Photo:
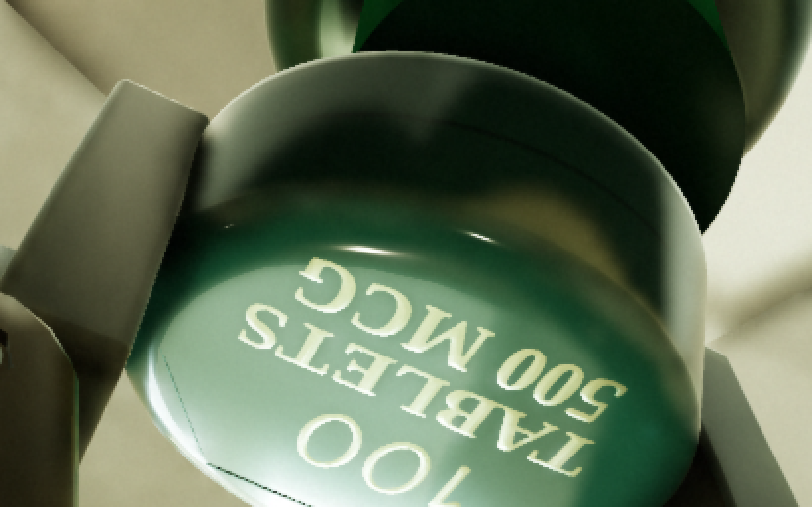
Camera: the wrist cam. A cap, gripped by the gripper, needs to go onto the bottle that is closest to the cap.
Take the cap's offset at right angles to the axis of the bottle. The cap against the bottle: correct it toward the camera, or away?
toward the camera
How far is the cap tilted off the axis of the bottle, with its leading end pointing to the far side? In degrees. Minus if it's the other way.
-13
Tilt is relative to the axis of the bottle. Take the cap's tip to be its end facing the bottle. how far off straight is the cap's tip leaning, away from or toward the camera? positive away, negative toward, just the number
-13°
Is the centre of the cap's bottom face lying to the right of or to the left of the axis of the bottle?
Left
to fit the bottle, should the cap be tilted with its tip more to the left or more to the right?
left
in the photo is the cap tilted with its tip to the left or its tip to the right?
right
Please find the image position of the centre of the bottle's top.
(533, 148)
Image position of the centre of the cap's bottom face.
(433, 260)
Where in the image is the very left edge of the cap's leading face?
(186, 224)
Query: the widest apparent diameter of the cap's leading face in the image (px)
534
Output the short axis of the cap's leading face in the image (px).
359
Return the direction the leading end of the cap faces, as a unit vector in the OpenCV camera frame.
[0.25, -0.75, 0.61]
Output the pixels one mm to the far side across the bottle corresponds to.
11.6
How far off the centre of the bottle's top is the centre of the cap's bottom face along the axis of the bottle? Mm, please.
8 mm
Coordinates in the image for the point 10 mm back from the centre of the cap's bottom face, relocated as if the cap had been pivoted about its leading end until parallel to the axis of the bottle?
(424, 343)
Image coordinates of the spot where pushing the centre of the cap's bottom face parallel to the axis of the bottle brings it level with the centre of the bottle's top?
(438, 206)
